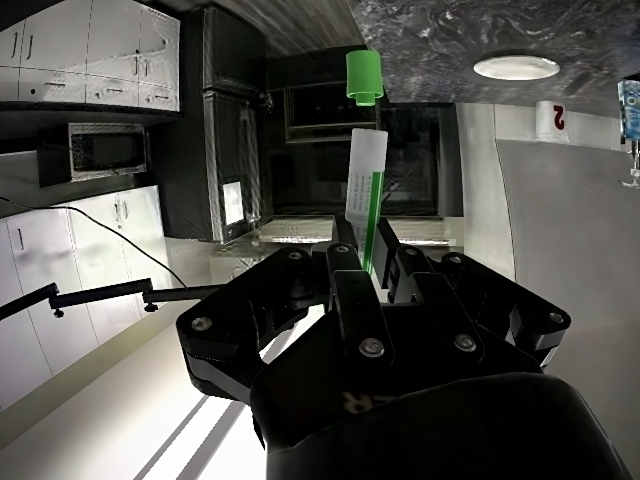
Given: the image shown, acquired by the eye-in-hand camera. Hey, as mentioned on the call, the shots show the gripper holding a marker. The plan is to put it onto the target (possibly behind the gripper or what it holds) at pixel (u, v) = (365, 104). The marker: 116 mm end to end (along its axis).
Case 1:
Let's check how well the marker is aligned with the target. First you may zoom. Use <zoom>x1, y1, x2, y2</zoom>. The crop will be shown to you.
<zoom>310, 60, 460, 210</zoom>
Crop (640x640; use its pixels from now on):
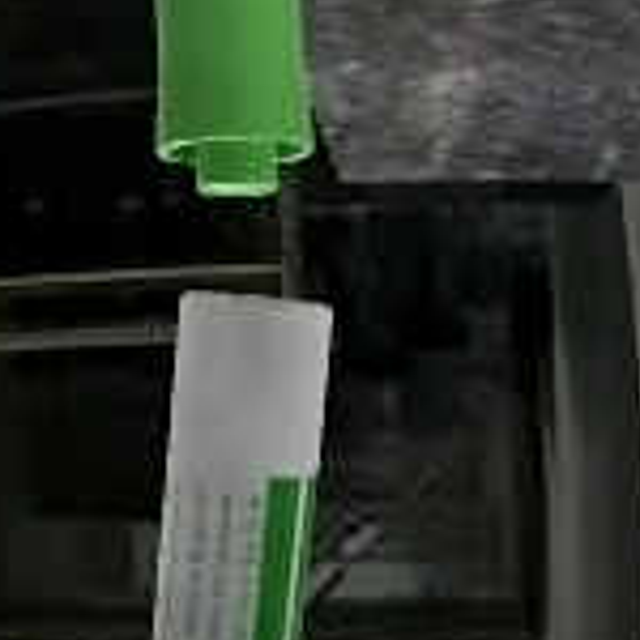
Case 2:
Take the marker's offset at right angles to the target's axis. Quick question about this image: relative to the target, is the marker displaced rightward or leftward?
It's displaced rightward.
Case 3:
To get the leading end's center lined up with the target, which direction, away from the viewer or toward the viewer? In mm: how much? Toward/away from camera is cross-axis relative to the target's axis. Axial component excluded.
Can't tell exactly from this view: somewhere between 4.0 mm away and 18.0 mm away. A closer look or another angle would help.
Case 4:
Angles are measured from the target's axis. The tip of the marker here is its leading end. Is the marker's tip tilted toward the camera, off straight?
Yes.
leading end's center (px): (256, 297)
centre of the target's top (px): (237, 191)
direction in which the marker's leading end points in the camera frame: [0.06, -0.93, -0.36]
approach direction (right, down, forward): [-0.04, -0.97, -0.24]
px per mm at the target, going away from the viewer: 1.4
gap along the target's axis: 13.8 mm
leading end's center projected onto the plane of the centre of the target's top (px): (251, 177)
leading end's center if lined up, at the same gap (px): (242, 305)
